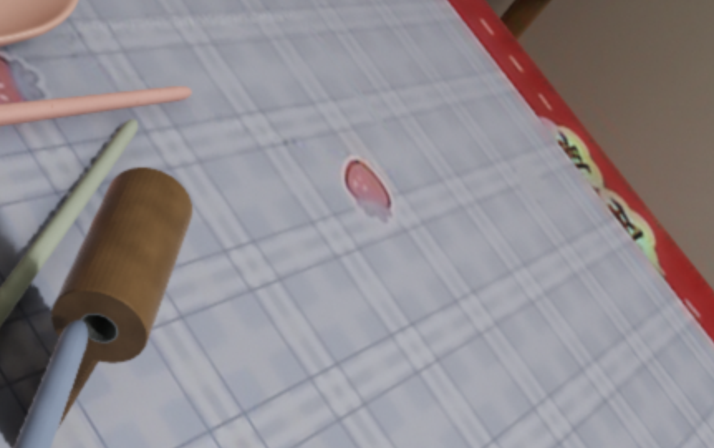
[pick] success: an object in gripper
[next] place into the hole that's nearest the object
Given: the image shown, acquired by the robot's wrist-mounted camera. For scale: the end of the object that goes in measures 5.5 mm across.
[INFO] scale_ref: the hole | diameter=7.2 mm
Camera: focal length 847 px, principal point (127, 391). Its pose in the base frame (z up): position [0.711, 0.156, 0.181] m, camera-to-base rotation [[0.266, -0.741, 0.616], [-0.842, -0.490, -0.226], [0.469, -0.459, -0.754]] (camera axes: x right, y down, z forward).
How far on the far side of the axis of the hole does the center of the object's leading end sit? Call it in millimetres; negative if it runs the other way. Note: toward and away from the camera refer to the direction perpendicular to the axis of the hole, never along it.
-2
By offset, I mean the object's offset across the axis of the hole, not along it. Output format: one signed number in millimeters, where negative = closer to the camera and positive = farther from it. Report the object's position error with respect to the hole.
-2
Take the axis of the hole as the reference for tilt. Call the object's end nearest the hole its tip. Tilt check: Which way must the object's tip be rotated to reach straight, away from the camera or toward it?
The tip must be rotated 14° toward the camera.
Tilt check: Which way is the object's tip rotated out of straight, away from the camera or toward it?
The tip is rotated 14° away from the camera.
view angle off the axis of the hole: 49°
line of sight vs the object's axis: 35°
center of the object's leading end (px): (80, 322)
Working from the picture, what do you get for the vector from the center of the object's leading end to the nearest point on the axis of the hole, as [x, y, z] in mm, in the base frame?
[0.0, -4.0, -0.9]
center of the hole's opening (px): (98, 328)
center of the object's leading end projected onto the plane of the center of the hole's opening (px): (83, 315)
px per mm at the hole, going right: 5.1
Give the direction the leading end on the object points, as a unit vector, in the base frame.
[0.97, -0.02, -0.24]
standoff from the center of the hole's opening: 2 mm
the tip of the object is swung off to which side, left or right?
left
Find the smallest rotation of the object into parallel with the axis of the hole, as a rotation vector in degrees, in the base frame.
[0, -14, 1]
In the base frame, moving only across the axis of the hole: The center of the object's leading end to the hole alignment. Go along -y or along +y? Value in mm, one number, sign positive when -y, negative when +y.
4
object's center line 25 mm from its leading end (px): (49, 402)
